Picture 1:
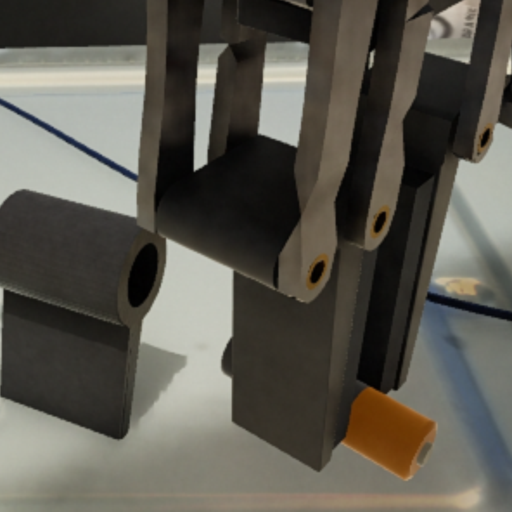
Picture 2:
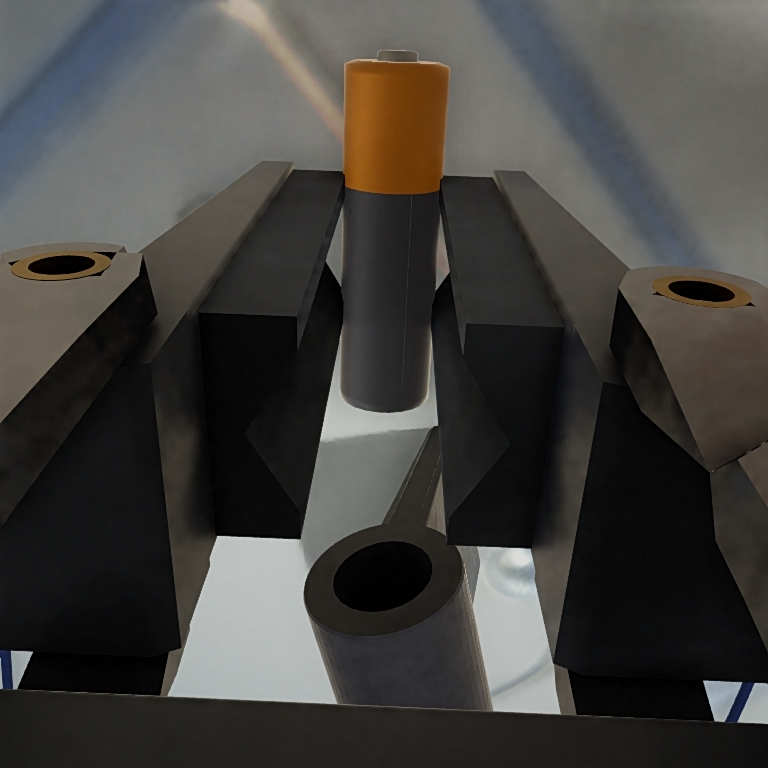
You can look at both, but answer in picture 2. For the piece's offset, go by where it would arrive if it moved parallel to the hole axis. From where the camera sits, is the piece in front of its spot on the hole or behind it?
behind
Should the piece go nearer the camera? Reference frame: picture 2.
Yes
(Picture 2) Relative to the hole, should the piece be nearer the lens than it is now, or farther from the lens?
Nearer
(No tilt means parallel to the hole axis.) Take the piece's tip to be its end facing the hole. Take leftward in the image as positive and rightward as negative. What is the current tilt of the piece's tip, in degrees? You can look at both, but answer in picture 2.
14°
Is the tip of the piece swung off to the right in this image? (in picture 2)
No.
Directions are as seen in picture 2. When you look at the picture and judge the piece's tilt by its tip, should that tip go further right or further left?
The tip should go further right.
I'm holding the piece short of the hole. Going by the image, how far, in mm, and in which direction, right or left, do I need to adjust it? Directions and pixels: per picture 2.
7.0 mm, left
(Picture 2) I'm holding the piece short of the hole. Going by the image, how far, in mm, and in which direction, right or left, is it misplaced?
7.0 mm, right
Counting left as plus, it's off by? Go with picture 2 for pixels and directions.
-7.0 mm
